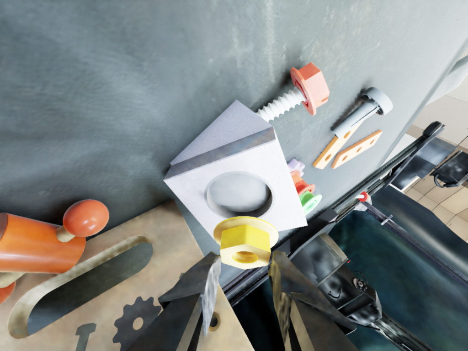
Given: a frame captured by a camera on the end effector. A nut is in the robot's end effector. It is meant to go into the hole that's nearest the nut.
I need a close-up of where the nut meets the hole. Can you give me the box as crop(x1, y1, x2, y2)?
crop(180, 130, 320, 270)
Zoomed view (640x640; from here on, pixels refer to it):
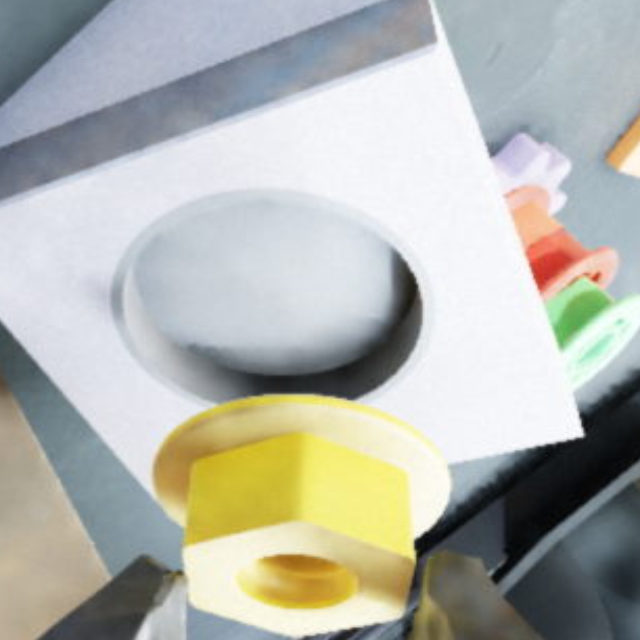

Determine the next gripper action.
Swing the nut's back end 4 degrees toward the camera, pivoting on its leading end. Move the nut 0.47 cm left and 0.41 cm toward the camera. Then guide it straight in.

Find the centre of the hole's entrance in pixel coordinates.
x=271, y=317

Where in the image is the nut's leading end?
x=299, y=478

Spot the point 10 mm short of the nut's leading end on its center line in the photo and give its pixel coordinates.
x=297, y=560

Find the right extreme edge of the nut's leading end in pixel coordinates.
x=447, y=487

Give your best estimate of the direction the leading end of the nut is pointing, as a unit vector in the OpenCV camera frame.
[0.07, -0.67, 0.74]

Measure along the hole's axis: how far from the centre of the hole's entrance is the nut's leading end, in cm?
2.21 cm

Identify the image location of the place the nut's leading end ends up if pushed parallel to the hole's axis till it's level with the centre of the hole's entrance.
x=304, y=341
